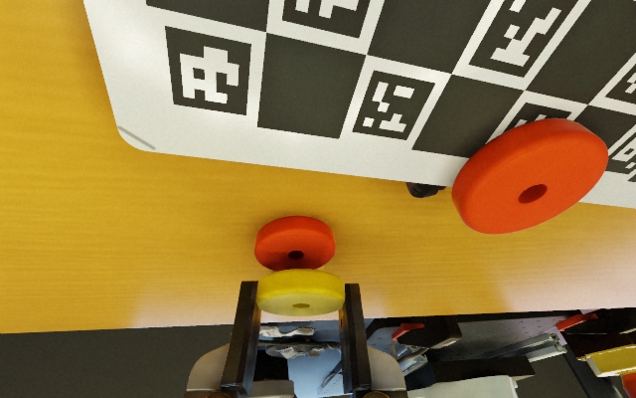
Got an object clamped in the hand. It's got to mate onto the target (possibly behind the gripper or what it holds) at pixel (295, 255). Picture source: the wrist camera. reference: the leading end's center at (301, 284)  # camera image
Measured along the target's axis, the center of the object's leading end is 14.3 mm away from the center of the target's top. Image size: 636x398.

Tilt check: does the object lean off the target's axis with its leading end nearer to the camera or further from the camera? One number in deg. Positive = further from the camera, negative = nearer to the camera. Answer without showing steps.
-6

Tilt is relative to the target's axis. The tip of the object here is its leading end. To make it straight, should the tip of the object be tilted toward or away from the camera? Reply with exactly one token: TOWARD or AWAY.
AWAY

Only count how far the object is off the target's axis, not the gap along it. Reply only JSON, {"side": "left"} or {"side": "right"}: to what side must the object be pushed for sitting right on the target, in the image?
{"side": "left"}

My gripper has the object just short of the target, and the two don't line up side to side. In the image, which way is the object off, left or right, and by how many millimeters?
Right, 1.8 mm

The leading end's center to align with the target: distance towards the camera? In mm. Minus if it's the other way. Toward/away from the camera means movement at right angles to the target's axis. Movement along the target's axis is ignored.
0.2

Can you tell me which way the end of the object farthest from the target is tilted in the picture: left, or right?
Left
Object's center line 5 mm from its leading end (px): (301, 295)
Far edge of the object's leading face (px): (301, 297)
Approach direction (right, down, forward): [-0.09, -0.75, 0.66]
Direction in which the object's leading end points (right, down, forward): [-0.02, -0.82, 0.58]
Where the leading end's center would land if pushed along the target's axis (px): (299, 255)
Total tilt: 7°
